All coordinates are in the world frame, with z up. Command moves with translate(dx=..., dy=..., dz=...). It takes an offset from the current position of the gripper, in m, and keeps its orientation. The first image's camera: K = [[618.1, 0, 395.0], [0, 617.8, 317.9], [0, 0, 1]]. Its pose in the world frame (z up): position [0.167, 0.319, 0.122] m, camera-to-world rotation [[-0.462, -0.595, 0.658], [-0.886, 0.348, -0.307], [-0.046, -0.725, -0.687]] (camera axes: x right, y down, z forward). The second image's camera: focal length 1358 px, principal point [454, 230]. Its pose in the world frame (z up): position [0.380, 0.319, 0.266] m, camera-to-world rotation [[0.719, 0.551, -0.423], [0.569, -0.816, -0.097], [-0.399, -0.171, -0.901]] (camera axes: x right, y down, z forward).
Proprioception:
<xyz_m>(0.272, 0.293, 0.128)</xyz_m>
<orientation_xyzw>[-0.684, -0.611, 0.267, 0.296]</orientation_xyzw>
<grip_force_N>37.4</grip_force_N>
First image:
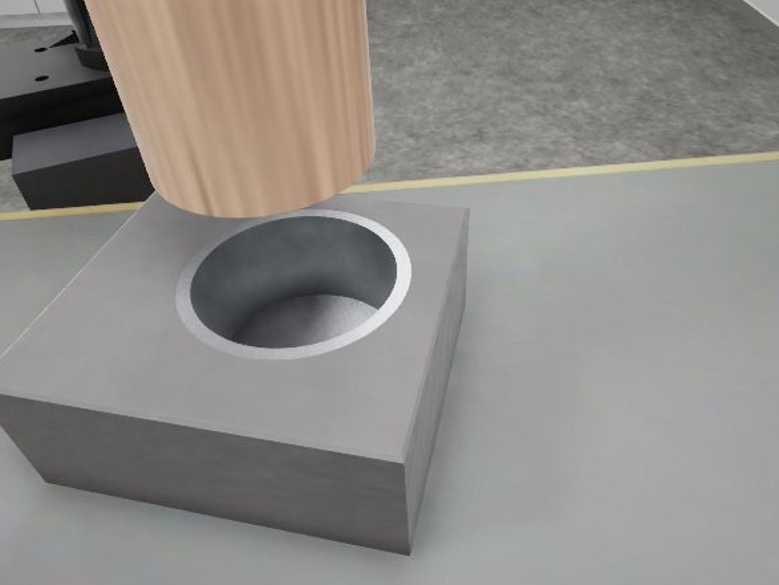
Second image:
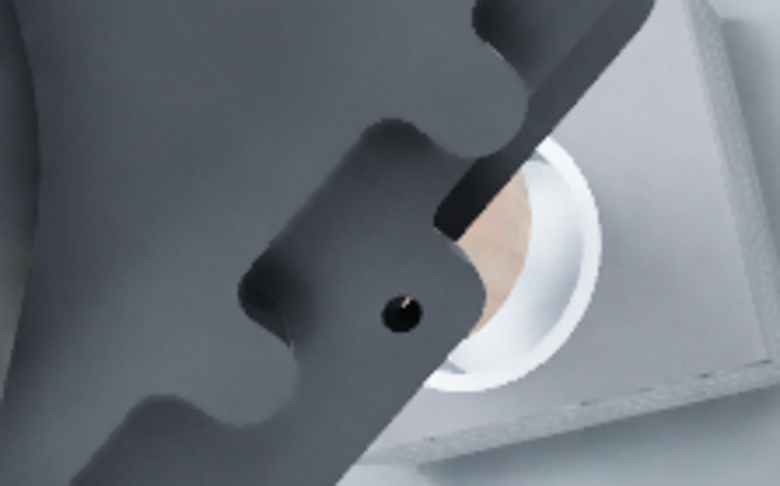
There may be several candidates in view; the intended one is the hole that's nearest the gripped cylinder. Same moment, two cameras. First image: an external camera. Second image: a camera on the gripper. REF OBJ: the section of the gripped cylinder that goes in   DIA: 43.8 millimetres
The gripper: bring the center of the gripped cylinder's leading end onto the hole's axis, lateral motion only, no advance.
translate(dx=-0.003, dy=0.000, dz=0.000)
